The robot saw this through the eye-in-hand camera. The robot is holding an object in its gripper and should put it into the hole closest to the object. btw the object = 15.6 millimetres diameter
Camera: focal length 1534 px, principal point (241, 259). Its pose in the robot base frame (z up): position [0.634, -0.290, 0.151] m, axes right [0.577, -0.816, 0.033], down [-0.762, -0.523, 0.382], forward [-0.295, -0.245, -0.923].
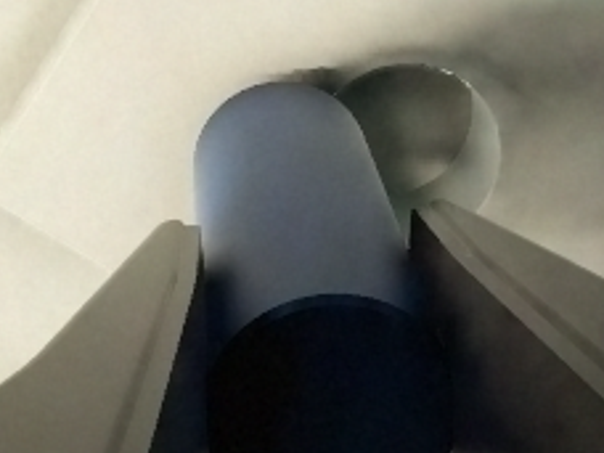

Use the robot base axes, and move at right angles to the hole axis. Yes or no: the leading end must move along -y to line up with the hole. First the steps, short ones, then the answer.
Move right ≈ 10.7 mm, along [0.79, -0.62, 0.00]
Move to the far side ≈ 3.0 mm, along [-0.62, -0.79, 0.00]
y: 10.7 × -0.62 + 3.0 × -0.79 = -9.0 mm
So: Yes

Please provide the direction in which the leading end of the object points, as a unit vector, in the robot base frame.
[-0.02, -0.01, -1.00]

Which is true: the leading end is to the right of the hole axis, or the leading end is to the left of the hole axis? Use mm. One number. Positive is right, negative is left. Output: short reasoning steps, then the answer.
Leading end at (280, 164), hole at (403, 158)
Gap along the axis ≈ 1.0 mm
Pushed straight in, it lands at (279, 161)
Its miss has a component of 119.6 px left
Scale that way ≈ 11.17 px/mm
Offset = 119.6 / 11.17 = 10.7 mm
So: -10.7

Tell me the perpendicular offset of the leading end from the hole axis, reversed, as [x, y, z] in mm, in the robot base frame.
[6.6, -9.0, 0.0]

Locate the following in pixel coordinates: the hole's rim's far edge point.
(426, 243)

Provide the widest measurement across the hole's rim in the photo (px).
193 px

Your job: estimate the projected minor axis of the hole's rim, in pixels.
179 px

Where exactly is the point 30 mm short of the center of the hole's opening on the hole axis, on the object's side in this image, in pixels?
(458, 292)

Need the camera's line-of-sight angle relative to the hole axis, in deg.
20°

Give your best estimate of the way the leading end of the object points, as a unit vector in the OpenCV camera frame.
[-0.04, -0.36, 0.93]

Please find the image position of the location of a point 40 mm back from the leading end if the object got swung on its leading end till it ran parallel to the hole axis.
(315, 364)

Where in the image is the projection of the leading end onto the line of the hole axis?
(405, 161)

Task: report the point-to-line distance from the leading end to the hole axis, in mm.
11.1 mm
